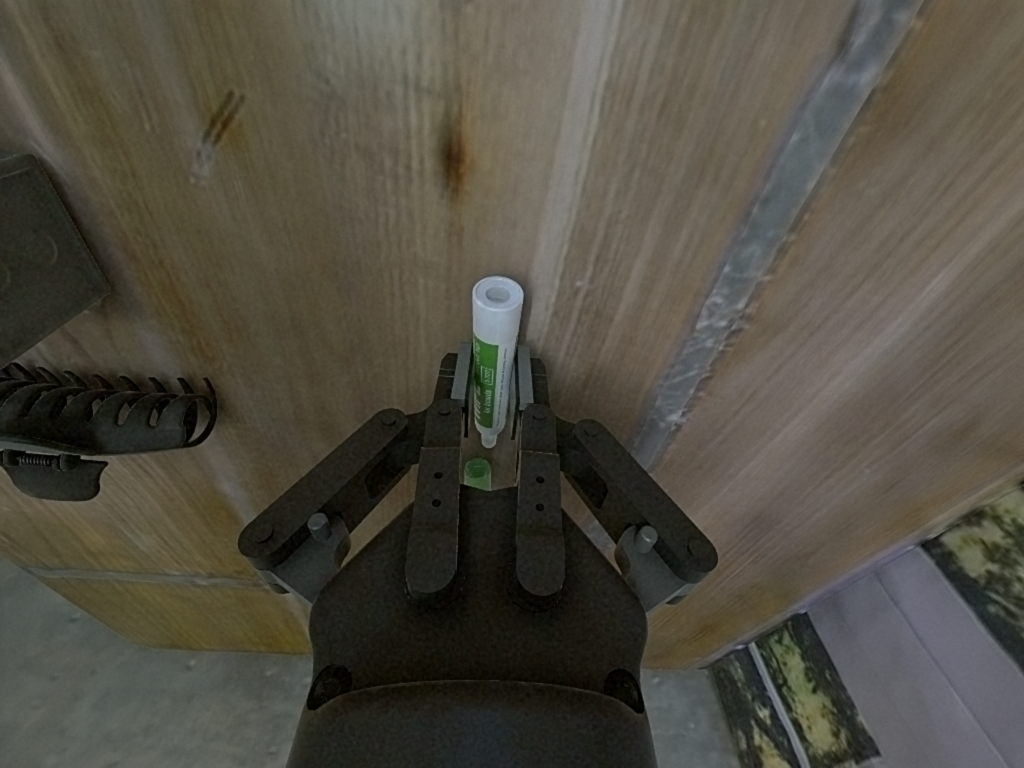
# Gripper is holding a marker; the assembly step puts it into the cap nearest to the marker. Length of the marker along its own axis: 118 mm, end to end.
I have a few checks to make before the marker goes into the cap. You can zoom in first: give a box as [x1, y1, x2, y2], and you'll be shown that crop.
[440, 400, 550, 510]
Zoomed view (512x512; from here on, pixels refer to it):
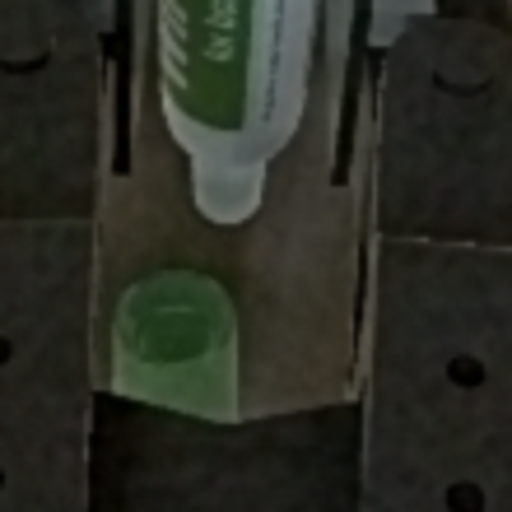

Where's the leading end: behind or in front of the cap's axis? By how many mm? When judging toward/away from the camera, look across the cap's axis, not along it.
4.4 mm behind

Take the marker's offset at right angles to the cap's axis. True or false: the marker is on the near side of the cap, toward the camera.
False

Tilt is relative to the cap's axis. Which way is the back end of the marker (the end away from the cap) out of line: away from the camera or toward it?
Toward it

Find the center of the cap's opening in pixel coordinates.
(175, 317)

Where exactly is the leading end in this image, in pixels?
(218, 222)

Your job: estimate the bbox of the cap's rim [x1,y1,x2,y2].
[123, 275, 227, 361]

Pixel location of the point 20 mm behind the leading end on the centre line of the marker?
(222, 142)

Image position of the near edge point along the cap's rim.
(174, 362)

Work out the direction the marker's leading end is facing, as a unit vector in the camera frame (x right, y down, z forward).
[-0.08, 0.59, 0.80]

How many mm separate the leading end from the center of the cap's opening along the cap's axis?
13.8 mm

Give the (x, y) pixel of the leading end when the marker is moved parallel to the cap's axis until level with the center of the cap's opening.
(217, 289)

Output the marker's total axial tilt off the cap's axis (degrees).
10.9
